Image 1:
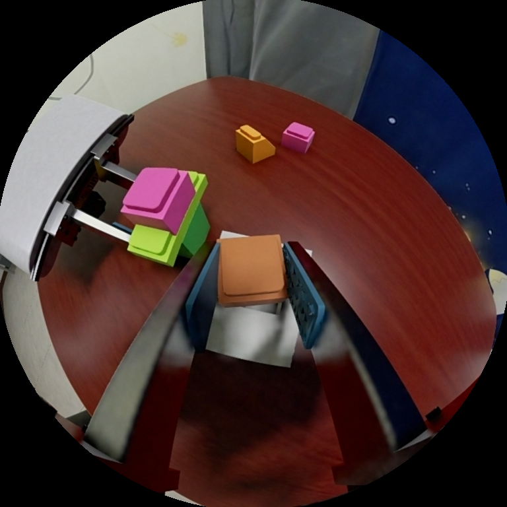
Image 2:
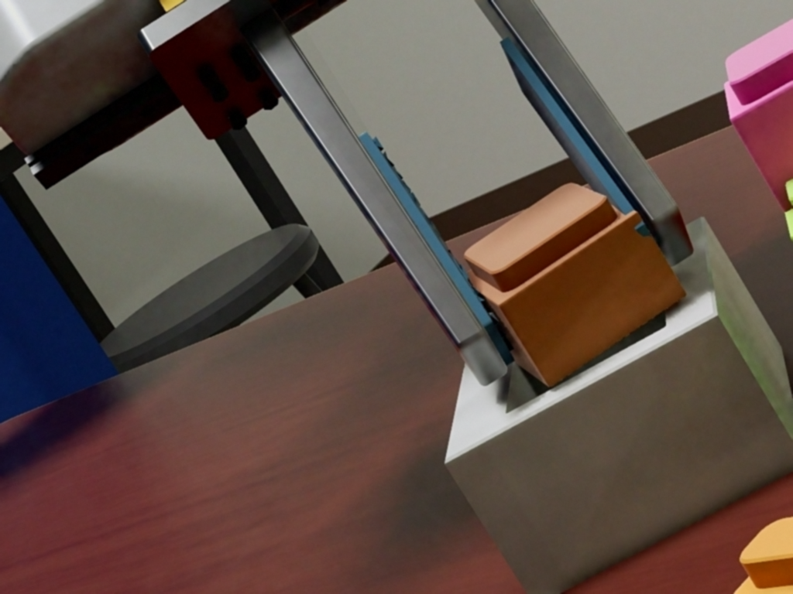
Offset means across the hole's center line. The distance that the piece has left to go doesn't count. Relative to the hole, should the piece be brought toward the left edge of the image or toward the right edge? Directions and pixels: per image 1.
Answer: It should be brought toward the right edge.
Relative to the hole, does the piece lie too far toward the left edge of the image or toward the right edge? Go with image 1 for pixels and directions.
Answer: It lies too far toward the left edge.
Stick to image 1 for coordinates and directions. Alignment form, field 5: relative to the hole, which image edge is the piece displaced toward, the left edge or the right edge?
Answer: Left edge
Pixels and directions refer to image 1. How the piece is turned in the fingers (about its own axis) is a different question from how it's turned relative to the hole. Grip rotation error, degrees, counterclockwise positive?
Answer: +5°
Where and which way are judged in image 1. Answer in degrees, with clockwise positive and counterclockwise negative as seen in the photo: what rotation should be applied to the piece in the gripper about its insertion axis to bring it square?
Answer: +5°
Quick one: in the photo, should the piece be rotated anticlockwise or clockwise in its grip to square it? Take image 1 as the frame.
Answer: It should be rotated clockwise in its grip.
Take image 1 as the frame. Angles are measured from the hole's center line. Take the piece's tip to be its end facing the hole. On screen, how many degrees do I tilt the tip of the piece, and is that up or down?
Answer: 4°, up
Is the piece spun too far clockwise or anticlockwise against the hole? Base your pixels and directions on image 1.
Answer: anticlockwise
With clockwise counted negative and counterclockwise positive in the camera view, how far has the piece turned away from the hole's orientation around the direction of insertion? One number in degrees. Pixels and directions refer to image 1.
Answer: +19°
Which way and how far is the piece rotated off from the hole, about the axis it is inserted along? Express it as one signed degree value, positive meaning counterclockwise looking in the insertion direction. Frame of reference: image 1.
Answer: +19°
